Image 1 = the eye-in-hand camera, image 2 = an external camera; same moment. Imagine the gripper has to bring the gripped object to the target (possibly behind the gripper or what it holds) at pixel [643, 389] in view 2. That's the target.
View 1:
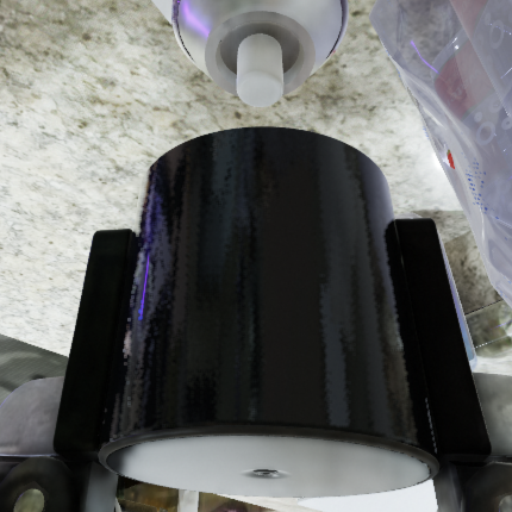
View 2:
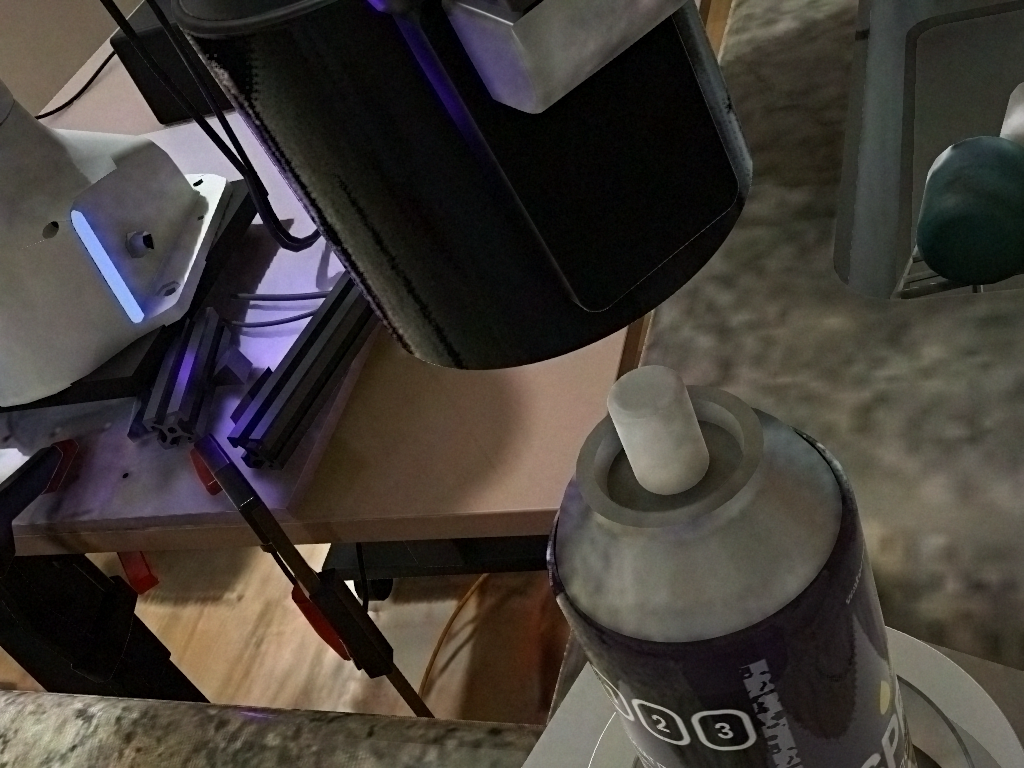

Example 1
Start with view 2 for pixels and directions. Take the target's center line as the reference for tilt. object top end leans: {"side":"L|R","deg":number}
{"side":"L","deg":5}
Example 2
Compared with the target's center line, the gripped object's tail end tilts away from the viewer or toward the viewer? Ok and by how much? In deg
toward, 1 degree
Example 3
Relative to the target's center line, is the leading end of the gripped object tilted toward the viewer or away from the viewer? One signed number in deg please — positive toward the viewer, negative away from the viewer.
-1
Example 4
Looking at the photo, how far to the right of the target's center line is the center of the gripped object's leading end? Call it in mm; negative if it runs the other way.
-3
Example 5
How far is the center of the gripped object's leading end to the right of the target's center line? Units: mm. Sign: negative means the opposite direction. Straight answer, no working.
-3
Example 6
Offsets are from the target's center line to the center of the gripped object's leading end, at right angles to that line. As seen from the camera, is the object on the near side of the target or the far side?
near
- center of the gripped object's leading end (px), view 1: (262,205)
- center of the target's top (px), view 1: (260,92)
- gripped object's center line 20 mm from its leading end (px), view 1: (263,298)
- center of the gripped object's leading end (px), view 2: (556,222)
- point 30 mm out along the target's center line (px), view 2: (583,228)
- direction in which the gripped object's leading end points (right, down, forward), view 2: [0.42, 0.66, 0.62]
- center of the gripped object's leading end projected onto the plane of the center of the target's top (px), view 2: (626,401)
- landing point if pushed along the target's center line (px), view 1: (261,101)
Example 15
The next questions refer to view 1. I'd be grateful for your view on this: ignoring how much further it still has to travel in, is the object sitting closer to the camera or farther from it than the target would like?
farther
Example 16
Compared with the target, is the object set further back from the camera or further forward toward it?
Further back
